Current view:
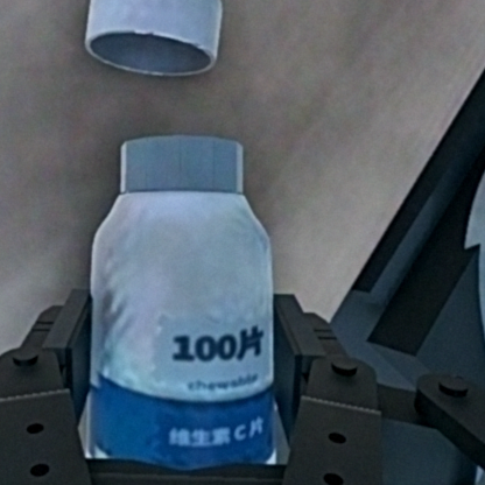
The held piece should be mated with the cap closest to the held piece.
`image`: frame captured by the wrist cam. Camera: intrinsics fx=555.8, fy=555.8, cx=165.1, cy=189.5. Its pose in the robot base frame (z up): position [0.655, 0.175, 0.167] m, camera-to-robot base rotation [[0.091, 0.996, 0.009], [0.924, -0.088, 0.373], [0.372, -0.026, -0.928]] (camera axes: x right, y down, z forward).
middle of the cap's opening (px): x=150, y=55
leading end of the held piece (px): x=181, y=146
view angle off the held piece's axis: 81°
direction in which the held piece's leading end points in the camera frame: [0.01, -1.00, 0.09]
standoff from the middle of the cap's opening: 25.3 mm
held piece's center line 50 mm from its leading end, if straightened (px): x=159, y=327
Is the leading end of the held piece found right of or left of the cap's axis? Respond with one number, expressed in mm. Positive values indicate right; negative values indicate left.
12.0
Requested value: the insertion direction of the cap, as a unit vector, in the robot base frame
[-0.97, 0.23, 0.01]
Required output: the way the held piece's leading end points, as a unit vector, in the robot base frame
[-0.99, 0.13, -0.05]
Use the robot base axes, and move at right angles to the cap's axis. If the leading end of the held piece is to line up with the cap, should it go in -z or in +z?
-z
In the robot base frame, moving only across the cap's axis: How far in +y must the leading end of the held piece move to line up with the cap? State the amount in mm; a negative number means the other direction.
-10.0
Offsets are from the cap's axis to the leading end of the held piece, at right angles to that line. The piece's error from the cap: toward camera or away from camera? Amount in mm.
Toward camera, 2.6 mm.
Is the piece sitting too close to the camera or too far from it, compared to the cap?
Too close
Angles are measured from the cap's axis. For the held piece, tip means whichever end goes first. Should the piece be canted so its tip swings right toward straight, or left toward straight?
Right
